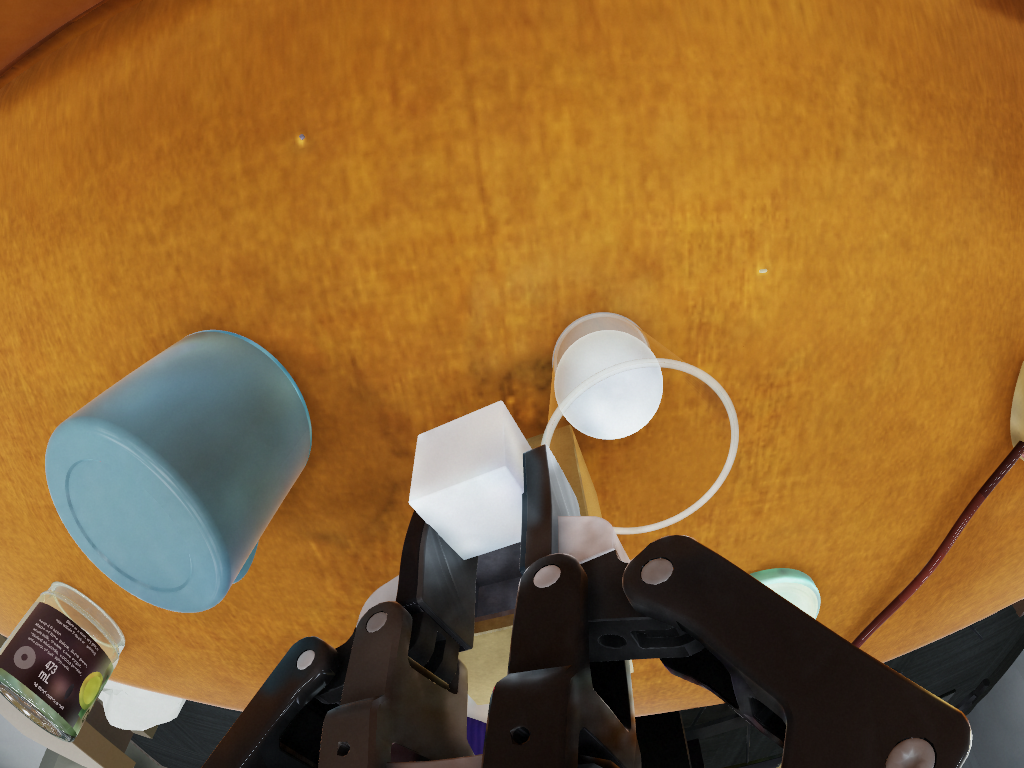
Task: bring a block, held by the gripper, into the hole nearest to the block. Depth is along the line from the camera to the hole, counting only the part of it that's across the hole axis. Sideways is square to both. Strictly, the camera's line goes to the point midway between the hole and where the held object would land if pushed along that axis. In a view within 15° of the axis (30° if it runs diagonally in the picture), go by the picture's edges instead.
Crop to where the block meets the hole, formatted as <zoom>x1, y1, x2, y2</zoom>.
<zoom>370, 428, 710, 768</zoom>
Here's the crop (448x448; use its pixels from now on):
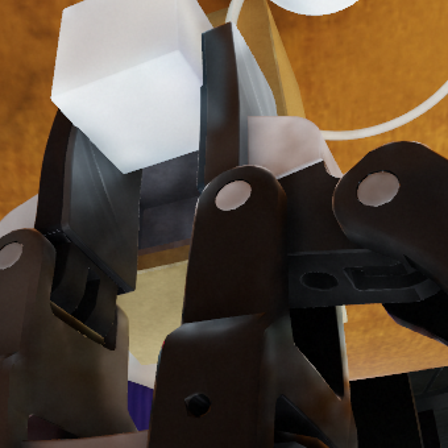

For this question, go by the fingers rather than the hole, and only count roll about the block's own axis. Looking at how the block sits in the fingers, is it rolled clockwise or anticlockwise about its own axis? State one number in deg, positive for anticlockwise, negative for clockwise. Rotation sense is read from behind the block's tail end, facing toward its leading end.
0.9

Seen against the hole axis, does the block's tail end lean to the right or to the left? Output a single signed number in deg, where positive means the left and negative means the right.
7.4

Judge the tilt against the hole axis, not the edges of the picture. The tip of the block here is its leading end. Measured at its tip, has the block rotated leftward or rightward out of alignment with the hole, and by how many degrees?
Rightward, 7.4°

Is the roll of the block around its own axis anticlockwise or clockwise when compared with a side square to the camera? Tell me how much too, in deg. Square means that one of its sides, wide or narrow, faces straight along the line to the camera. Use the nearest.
Clockwise, 24.3°

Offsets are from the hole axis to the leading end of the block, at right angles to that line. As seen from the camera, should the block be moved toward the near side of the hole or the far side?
far

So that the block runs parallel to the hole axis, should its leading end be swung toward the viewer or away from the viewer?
Toward

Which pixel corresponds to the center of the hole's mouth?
(168, 198)

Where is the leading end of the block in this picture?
(175, 109)

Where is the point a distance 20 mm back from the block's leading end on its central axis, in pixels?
(125, 43)

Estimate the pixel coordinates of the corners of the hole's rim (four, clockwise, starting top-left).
(119, 172), (221, 144), (226, 228), (110, 255)

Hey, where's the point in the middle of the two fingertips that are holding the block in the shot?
(170, 93)

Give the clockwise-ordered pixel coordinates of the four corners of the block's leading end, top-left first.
(122, 85), (225, 46), (238, 137), (120, 176)

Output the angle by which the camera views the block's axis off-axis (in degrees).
47.4°

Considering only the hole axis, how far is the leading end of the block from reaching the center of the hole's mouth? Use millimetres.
24 mm

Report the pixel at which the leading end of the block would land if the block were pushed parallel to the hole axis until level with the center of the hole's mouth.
(215, 187)
